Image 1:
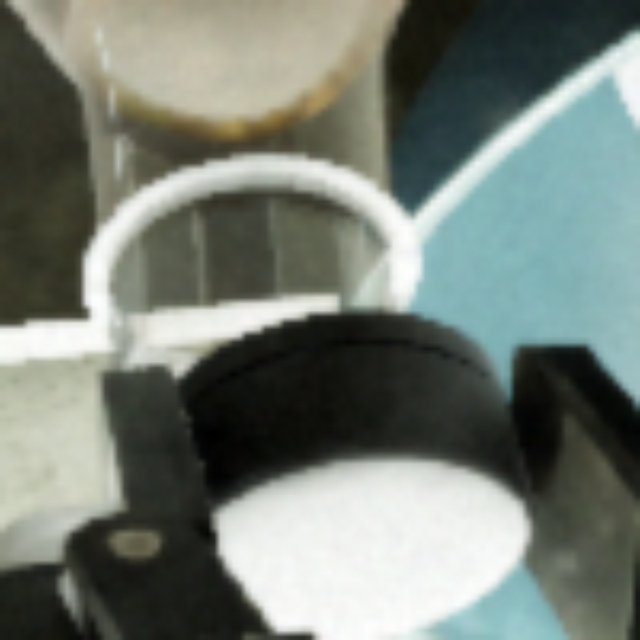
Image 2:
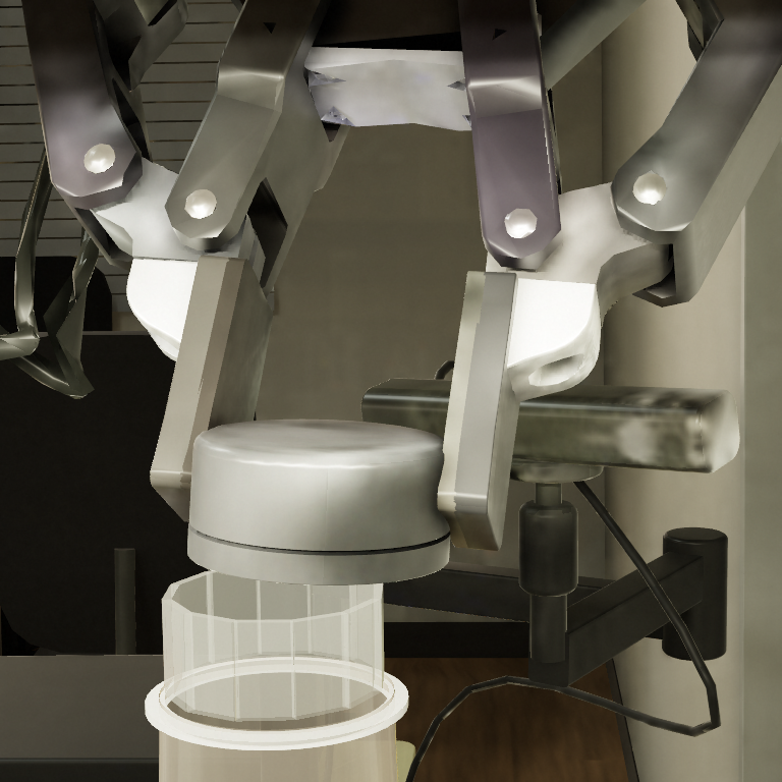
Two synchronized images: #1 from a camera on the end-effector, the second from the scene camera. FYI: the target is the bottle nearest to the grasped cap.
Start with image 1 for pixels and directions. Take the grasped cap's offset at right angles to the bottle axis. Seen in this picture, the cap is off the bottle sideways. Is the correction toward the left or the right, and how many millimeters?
Toward the left, 6.8 mm
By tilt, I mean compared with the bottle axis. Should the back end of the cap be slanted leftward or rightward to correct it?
It should be slanted leftward.
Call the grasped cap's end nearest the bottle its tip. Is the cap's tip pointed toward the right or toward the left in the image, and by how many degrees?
Toward the left, 4°
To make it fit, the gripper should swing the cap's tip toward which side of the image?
Right
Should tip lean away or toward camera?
toward
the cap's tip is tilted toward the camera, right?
no
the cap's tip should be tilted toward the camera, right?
yes
